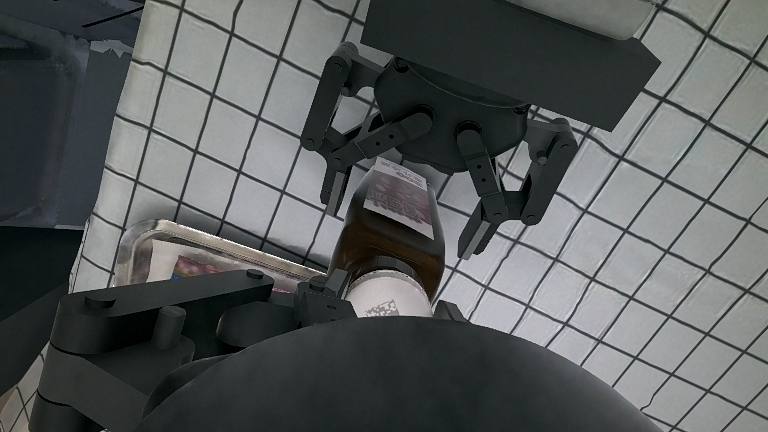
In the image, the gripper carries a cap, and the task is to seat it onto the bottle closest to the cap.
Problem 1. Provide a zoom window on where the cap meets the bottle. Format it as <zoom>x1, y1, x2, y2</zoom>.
<zoom>300, 210, 470, 380</zoom>
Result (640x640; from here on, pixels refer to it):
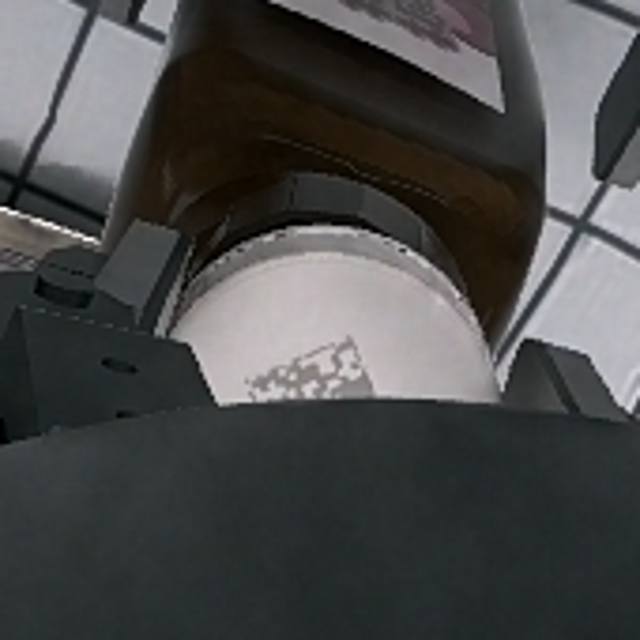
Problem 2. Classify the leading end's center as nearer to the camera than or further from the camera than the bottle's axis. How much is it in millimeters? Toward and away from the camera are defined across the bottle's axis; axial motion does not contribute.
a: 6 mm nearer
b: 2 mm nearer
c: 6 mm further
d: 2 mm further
b
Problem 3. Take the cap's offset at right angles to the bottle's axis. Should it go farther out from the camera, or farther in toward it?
Farther out from the camera, 2 mm.
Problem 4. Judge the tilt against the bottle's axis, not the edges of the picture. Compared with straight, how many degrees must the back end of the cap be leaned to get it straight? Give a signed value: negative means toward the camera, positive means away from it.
+17.3°
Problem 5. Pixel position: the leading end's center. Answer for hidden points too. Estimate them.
(321, 396)
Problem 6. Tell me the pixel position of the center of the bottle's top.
(313, 329)
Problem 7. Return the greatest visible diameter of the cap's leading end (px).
347
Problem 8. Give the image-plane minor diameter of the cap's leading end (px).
341
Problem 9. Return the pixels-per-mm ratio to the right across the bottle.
8.1
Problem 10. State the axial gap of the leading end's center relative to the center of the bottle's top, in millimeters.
18
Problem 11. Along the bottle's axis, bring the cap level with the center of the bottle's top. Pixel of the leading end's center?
(330, 315)
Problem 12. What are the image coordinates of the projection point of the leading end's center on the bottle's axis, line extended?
(302, 411)
